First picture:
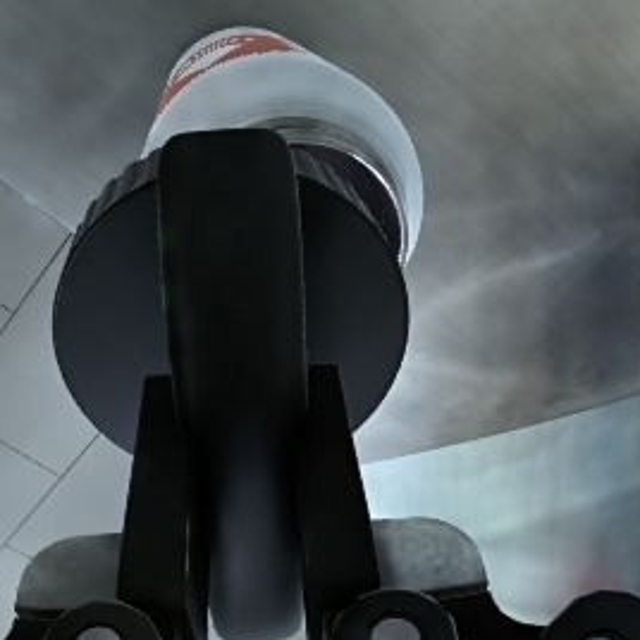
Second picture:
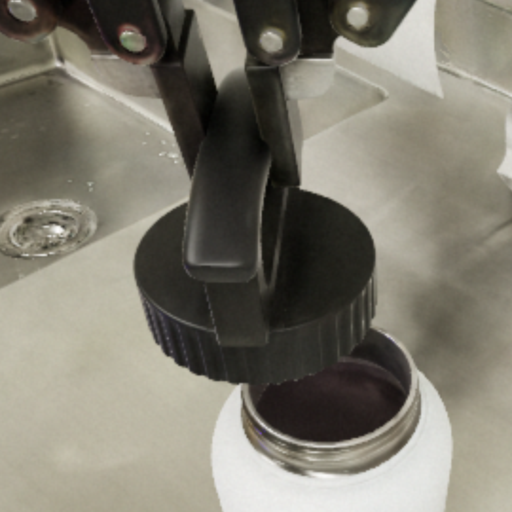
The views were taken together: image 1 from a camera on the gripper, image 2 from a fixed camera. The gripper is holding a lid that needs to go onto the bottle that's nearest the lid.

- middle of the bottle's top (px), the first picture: [297, 248]
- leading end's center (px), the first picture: [227, 291]
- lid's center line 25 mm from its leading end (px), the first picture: [232, 349]
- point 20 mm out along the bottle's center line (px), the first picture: [309, 279]
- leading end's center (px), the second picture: [266, 302]
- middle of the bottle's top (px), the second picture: [332, 376]
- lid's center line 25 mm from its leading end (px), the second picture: [257, 240]
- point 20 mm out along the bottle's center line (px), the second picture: [329, 336]
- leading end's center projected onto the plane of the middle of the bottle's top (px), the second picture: [276, 368]
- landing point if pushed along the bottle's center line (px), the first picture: [222, 240]

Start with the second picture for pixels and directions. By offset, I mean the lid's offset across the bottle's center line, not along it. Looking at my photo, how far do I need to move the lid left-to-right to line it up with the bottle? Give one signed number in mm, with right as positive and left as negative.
+18 mm

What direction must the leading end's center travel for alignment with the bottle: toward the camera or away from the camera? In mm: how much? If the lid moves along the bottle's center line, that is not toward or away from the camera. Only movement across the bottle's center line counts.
6 mm toward

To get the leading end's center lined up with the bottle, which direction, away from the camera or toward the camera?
toward

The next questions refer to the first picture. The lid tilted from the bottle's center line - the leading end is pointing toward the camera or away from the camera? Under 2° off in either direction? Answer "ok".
ok
